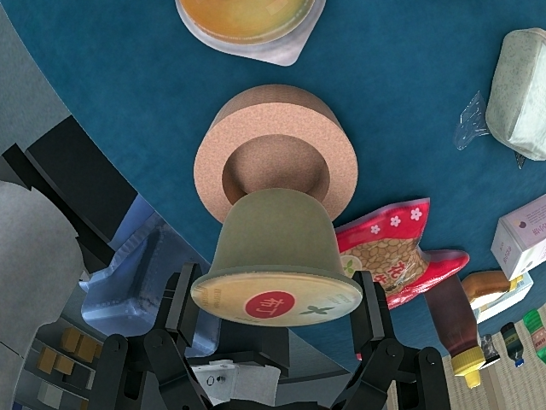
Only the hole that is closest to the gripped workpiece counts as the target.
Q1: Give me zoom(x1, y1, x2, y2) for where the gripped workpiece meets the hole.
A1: zoom(170, 60, 430, 320)
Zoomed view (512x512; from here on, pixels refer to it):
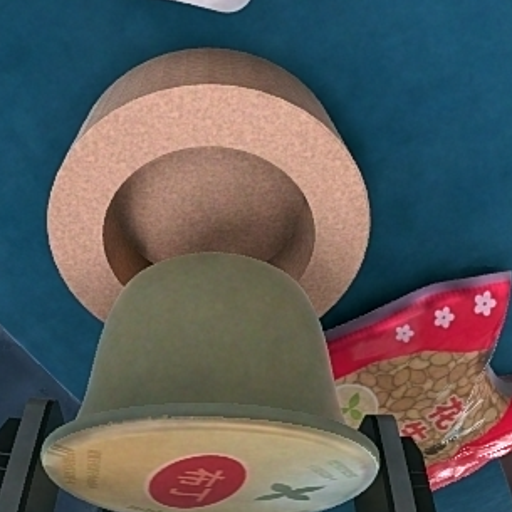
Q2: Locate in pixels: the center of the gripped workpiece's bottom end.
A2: [213, 314]
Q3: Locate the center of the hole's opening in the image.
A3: [209, 244]
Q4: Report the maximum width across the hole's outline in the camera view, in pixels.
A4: 212 px
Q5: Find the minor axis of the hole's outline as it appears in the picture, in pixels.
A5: 175 px
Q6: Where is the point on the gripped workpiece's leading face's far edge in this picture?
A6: [214, 364]
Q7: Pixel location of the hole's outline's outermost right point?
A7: [314, 243]
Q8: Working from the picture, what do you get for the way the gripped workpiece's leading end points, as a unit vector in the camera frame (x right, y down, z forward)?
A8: [0.03, -0.77, 0.64]
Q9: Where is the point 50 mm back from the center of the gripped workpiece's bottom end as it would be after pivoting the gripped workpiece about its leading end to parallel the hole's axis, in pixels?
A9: [216, 472]
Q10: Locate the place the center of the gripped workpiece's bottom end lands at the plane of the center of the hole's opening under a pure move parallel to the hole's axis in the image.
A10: [212, 272]
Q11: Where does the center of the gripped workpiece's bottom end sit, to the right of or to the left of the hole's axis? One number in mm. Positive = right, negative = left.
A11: 1
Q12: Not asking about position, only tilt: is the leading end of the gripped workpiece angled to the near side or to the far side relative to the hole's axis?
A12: Near side
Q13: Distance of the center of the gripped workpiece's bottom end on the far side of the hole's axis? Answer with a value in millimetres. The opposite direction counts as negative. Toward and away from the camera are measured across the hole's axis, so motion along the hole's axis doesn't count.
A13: 11
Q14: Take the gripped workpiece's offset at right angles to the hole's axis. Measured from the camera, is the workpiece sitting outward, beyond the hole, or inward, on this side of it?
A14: Outward
